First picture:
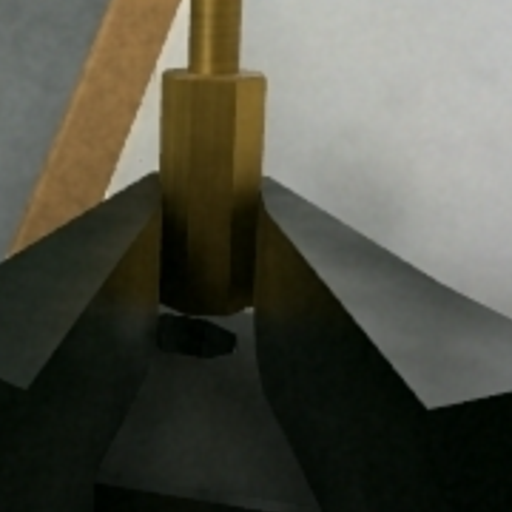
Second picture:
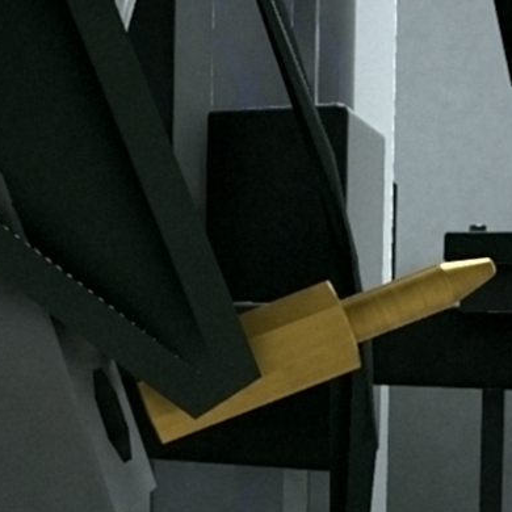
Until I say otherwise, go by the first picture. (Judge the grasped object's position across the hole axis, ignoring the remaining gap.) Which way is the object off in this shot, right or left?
It's off to the right.

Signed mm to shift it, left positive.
2 mm

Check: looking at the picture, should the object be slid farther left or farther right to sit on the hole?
Farther left

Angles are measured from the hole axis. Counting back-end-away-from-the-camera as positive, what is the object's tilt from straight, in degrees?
-3 degrees

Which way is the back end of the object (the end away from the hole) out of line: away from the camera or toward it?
Toward it

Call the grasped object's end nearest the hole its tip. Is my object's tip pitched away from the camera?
Yes.

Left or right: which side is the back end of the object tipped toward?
Left

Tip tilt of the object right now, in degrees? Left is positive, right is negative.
-7°
